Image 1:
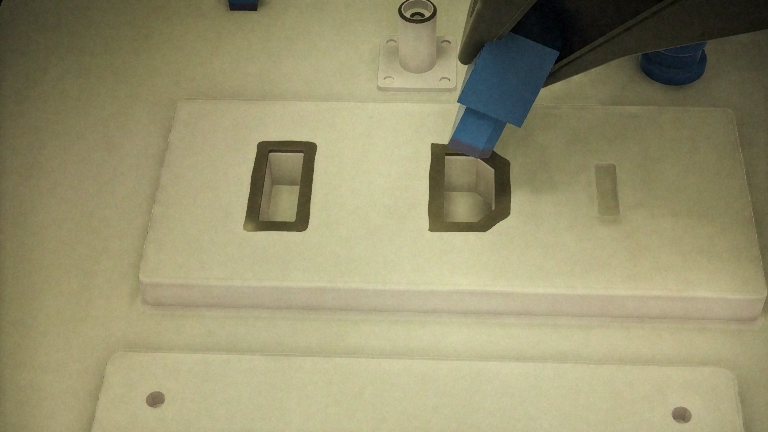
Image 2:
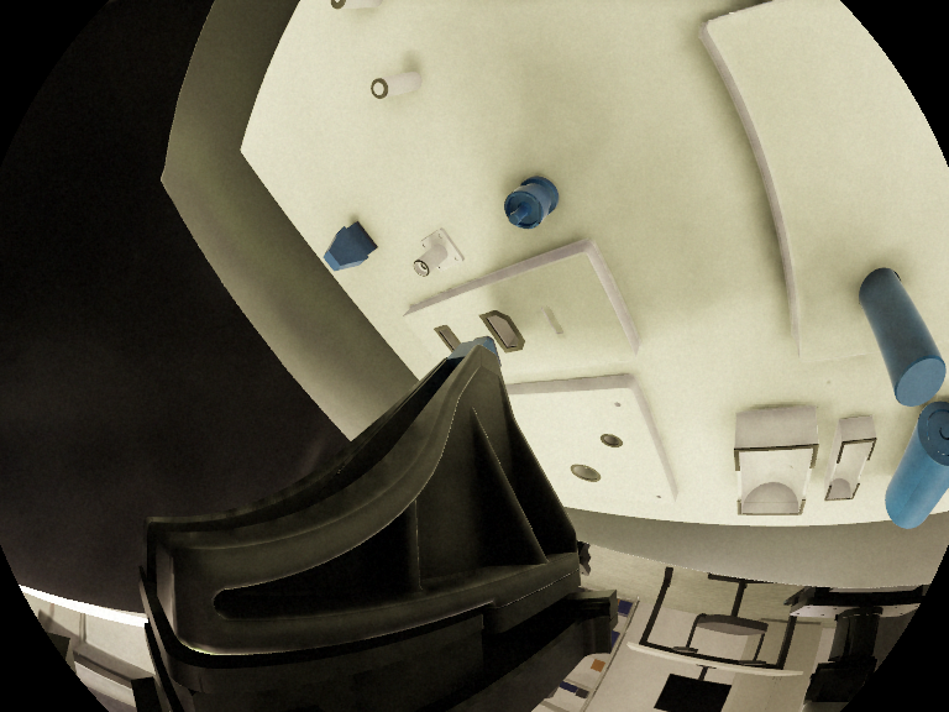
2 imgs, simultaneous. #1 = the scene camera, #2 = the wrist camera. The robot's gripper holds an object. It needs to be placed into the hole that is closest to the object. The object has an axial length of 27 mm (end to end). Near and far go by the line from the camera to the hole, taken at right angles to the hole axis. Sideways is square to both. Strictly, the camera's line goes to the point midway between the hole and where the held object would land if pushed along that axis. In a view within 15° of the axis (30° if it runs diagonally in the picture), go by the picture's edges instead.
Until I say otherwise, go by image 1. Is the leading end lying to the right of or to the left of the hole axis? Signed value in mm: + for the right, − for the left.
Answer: 0.2
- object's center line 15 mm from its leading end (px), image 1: [504, 68]
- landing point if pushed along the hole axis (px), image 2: [504, 332]
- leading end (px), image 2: [489, 353]
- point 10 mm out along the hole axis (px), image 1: [470, 151]
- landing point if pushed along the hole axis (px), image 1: [470, 187]
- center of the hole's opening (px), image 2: [504, 331]
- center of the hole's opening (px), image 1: [469, 186]
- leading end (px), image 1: [472, 134]
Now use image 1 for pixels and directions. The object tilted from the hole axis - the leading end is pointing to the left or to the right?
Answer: left
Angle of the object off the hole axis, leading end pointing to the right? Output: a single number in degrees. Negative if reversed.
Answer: -21
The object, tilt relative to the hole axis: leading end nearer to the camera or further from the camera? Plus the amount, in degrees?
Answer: nearer, 14 degrees
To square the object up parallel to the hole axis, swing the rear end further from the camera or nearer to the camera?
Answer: nearer
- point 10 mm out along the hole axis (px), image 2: [494, 346]
